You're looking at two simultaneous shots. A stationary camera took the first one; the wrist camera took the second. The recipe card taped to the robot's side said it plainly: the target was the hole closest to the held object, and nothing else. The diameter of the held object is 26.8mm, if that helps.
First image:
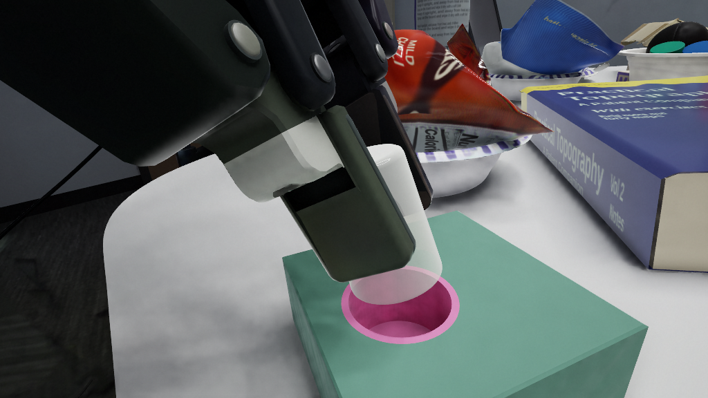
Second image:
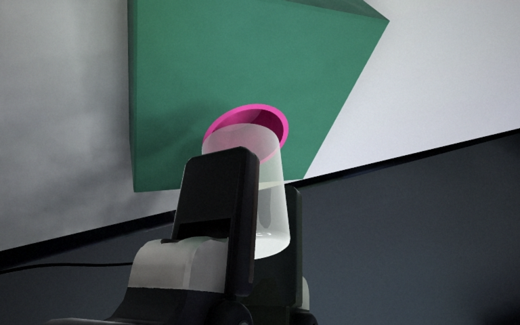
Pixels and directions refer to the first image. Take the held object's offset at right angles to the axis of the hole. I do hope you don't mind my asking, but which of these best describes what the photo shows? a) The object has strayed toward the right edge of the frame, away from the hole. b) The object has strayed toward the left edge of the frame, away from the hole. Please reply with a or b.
b

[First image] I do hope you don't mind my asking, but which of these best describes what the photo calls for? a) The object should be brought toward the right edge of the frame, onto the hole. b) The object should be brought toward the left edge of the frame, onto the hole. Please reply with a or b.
a

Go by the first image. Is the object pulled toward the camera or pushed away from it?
pushed

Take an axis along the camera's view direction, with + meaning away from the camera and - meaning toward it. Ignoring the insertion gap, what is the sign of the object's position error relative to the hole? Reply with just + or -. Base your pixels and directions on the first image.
+

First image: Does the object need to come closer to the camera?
Yes.

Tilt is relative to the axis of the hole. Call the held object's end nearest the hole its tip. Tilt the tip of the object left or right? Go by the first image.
Left

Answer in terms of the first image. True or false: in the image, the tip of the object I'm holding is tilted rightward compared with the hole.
True

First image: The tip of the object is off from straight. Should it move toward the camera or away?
away
